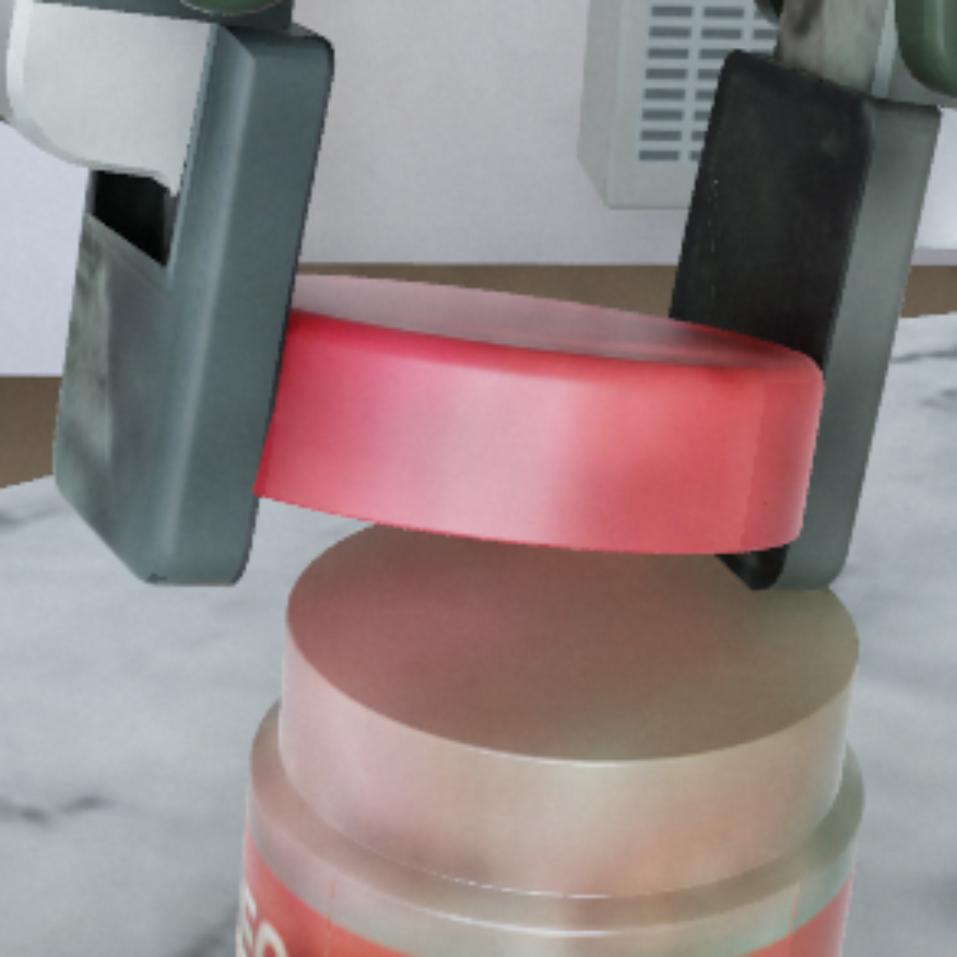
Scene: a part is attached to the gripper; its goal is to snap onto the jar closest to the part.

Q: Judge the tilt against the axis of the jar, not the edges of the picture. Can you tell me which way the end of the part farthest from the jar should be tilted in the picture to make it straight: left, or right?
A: Left

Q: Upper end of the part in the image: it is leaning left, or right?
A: right

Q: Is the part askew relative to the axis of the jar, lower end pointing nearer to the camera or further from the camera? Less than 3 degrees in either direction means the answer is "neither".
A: nearer

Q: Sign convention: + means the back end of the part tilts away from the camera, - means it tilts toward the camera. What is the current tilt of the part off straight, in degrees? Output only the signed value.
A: +16

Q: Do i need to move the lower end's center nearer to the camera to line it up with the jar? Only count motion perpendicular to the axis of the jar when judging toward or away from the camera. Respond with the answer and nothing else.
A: yes

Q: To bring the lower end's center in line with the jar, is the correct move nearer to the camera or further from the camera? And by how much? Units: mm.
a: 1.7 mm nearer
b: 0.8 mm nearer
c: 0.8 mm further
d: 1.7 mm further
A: b
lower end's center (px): (489, 489)
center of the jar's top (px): (574, 614)
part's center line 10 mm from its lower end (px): (507, 350)
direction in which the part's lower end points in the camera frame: [-0.14, 0.98, 0.13]
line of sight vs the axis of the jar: 63 degrees
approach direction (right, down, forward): [-0.08, 0.91, 0.41]
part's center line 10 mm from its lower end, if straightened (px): (498, 359)
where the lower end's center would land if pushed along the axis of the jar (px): (481, 602)
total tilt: 17 degrees
